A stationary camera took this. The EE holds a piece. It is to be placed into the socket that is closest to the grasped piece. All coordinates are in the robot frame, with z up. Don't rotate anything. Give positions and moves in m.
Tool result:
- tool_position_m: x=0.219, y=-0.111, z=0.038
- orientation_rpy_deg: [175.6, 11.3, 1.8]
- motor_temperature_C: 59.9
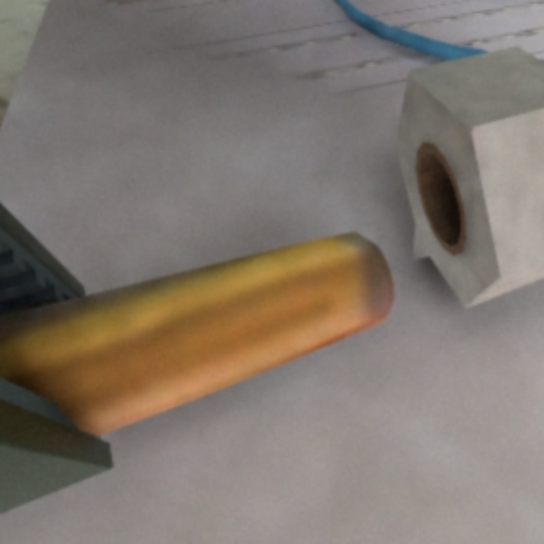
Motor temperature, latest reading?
59.9 C
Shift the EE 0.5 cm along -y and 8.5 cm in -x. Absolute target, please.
x=0.134, y=-0.116, z=0.038
